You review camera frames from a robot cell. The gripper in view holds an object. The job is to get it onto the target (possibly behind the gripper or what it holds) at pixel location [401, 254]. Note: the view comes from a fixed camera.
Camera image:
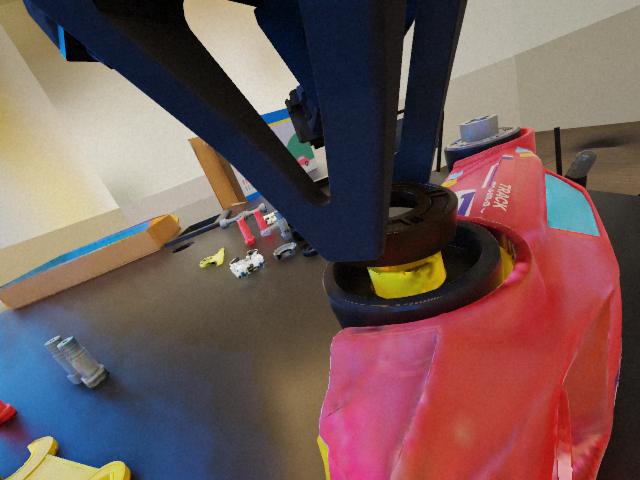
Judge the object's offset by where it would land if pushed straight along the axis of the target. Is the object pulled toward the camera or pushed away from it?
pushed

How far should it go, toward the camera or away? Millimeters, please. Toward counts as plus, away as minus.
+4.1 mm

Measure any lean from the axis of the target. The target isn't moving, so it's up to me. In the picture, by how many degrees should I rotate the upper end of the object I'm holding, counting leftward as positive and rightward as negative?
9°

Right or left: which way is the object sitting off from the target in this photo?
left

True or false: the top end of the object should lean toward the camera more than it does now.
False

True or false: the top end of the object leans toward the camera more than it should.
True
